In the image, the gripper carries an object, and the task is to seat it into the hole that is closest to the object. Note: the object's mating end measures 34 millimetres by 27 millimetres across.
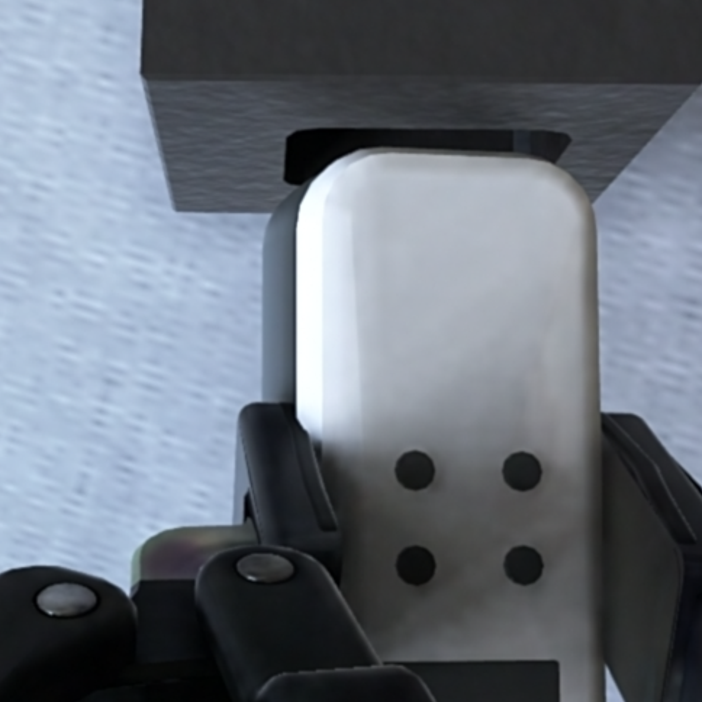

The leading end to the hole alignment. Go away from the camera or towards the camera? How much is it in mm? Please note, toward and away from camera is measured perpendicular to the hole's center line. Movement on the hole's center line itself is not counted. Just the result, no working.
16.3 mm away

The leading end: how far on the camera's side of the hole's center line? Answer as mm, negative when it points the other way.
16.3

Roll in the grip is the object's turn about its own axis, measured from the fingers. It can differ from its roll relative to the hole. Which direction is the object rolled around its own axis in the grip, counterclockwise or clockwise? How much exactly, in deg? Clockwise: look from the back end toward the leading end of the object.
9° clockwise

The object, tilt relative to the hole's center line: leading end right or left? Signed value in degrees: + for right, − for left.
-1

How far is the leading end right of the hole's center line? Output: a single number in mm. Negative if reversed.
0.3

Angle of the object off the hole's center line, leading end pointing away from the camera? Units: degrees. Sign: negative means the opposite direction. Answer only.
-5

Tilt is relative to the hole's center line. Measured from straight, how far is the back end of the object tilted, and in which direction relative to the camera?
5°, away from the camera

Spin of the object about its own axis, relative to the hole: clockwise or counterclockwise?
Clockwise

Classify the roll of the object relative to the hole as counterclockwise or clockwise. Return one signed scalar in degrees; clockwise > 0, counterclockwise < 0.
13

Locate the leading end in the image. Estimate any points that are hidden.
[421, 166]

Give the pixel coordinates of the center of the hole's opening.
[419, 160]

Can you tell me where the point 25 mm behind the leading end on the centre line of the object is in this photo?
[423, 376]

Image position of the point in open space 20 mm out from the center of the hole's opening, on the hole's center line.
[418, 311]

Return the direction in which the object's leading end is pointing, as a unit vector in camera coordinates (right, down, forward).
[0.01, -1.00, 0.09]

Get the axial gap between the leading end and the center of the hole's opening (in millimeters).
5.4

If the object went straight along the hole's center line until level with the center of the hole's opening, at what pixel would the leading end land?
[421, 122]

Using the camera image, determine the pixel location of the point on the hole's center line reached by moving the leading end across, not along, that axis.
[419, 201]
